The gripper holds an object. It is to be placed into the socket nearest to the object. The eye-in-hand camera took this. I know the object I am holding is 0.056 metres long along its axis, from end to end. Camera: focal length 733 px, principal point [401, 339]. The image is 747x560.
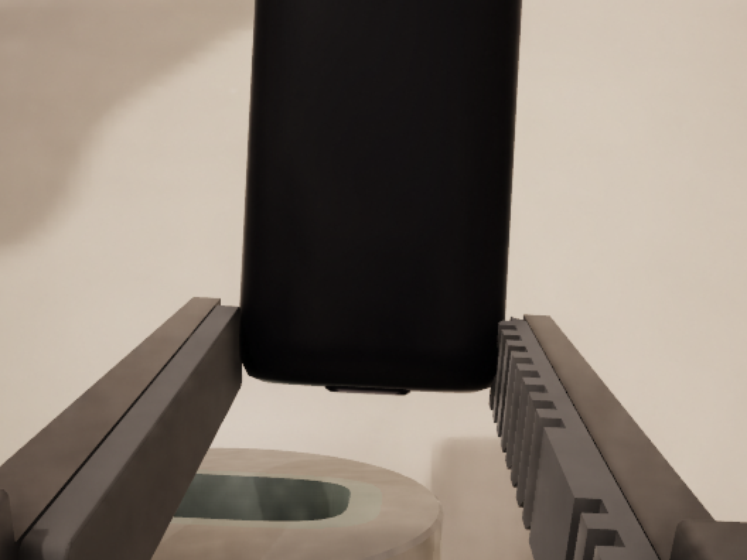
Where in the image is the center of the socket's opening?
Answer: [210, 494]
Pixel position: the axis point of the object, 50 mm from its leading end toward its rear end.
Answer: [388, 30]
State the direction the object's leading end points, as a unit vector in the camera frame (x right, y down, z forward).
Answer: [-0.05, 1.00, 0.01]
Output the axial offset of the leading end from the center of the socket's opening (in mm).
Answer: 15.6 mm
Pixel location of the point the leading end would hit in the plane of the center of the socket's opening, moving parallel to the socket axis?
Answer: [364, 501]
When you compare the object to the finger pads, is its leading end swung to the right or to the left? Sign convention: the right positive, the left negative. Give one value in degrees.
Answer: 0
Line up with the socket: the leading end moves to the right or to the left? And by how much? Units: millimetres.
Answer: left, 21.3 mm
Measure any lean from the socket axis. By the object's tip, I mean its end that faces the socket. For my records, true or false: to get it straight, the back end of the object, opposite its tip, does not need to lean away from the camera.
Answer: True
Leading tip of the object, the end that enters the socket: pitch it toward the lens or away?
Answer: Away
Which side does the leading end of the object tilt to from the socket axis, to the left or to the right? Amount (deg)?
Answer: 0°
